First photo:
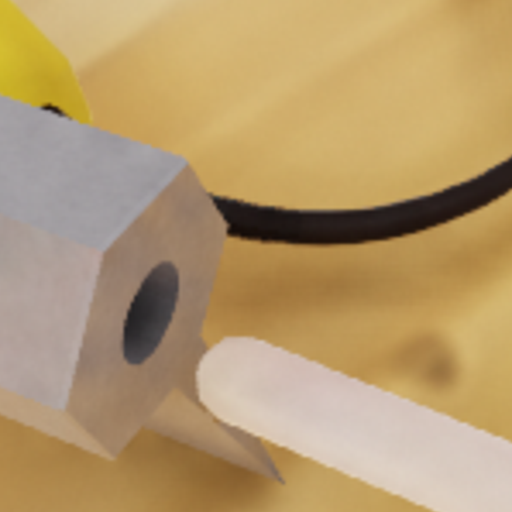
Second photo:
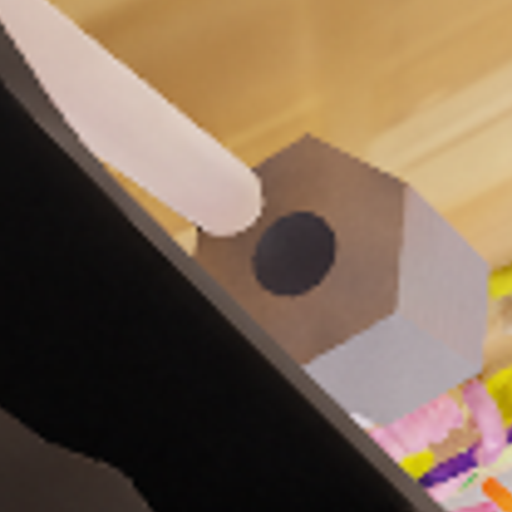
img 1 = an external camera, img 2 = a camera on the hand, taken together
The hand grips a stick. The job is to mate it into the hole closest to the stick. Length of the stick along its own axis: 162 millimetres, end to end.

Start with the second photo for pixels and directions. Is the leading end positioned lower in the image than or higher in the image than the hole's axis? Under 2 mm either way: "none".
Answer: Higher

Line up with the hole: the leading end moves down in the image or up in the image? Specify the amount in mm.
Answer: Down, 5.7 mm

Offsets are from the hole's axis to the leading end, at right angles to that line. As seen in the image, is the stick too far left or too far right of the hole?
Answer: Too far left

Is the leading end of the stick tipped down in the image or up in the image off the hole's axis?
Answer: Down

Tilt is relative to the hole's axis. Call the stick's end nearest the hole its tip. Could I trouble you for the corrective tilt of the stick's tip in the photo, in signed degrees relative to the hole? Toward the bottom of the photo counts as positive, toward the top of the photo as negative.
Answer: -3°
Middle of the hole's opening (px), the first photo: (151, 313)
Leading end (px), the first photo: (204, 364)
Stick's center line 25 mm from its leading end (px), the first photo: (462, 474)
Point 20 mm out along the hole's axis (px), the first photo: (359, 392)
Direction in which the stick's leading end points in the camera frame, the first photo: [-0.86, -0.36, 0.35]
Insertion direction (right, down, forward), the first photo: [-0.87, -0.33, 0.38]
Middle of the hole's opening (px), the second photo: (294, 254)
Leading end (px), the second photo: (239, 209)
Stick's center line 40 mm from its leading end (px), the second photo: (49, 59)
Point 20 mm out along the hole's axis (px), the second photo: (220, 203)
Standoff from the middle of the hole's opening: 3.9 mm
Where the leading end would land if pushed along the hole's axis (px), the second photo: (253, 219)
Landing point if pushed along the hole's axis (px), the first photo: (167, 350)
